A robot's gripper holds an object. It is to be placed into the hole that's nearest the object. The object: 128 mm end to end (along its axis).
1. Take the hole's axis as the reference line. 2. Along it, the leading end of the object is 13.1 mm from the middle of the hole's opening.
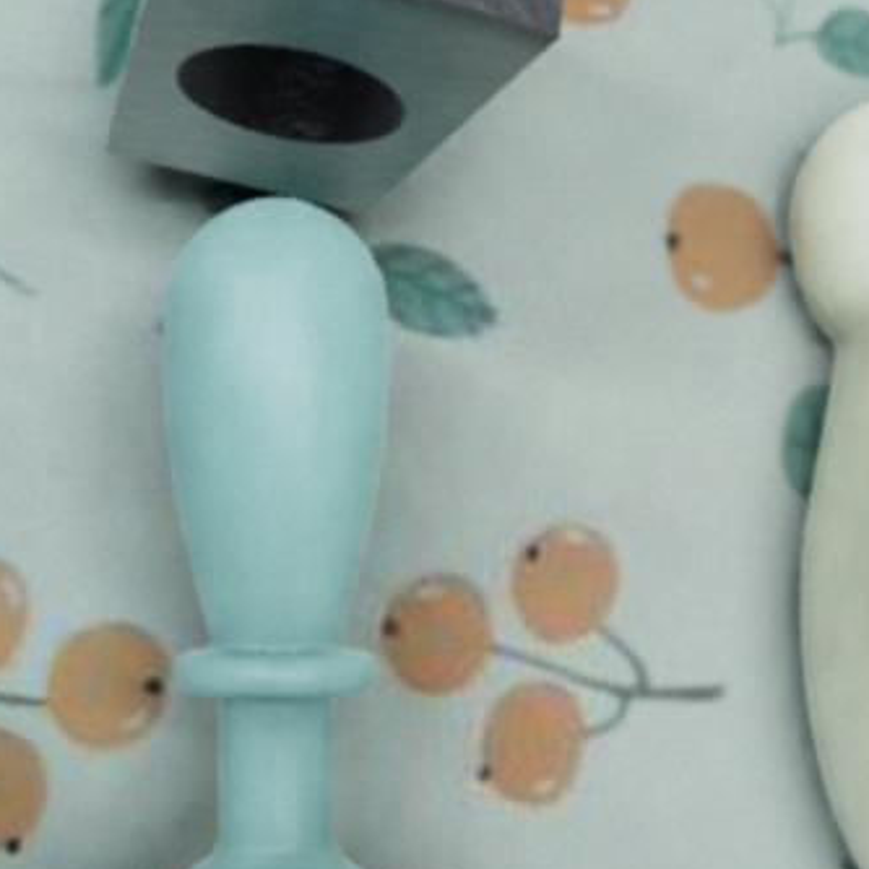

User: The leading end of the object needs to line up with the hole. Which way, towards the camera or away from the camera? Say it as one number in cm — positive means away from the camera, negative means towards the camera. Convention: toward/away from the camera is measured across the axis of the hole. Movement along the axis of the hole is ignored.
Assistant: -0.87

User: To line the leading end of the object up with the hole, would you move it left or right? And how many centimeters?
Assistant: 0.09 cm left

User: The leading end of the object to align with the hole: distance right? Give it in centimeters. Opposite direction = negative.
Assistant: -0.09

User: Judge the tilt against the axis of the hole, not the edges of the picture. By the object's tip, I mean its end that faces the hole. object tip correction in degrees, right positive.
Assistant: 10

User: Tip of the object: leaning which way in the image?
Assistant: Left

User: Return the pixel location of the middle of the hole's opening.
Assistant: [290, 97]

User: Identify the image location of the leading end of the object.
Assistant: [276, 202]

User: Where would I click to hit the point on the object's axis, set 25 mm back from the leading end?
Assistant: [275, 369]

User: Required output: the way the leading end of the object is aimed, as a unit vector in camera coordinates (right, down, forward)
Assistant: [0.01, -0.99, 0.13]

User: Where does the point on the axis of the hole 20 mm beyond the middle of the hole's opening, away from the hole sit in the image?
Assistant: [264, 227]

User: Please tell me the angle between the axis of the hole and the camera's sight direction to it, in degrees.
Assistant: 66

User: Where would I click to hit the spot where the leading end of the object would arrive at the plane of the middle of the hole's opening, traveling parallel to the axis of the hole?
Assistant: [292, 121]

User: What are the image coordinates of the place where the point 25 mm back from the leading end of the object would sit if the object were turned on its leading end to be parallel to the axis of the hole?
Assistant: [244, 367]
